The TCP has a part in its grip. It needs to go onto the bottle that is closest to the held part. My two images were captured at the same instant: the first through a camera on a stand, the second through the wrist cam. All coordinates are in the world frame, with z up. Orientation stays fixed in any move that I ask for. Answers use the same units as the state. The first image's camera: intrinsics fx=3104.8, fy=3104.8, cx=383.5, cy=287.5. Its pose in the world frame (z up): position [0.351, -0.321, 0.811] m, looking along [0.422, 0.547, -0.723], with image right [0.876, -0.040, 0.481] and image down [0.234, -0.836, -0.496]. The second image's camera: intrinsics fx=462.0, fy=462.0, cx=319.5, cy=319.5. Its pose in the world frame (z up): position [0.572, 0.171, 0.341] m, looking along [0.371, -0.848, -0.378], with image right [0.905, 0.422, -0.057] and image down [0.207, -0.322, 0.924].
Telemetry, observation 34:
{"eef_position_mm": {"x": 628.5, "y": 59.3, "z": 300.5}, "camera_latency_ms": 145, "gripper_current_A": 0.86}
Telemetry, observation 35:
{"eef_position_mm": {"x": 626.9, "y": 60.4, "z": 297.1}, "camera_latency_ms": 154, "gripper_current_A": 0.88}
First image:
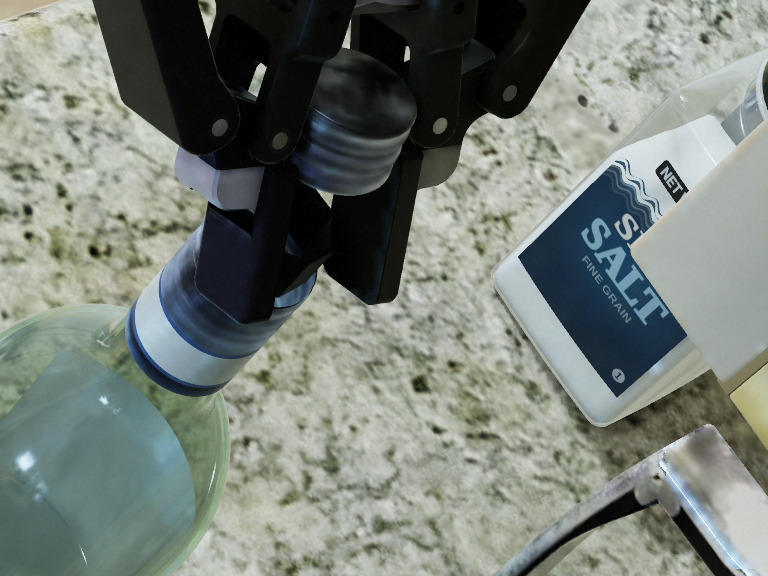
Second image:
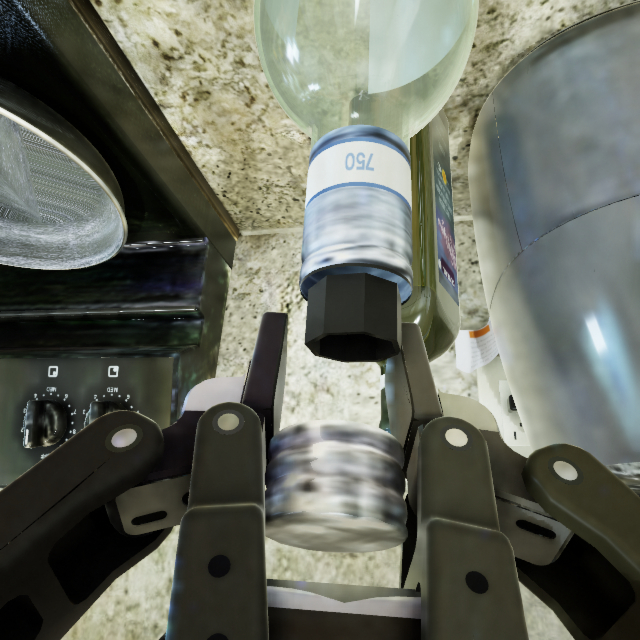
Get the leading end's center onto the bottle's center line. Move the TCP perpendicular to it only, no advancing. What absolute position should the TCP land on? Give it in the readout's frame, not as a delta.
{"x": 631.2, "y": 59.2, "z": 297.1}
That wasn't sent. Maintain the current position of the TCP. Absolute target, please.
{"x": 626.9, "y": 60.4, "z": 297.1}
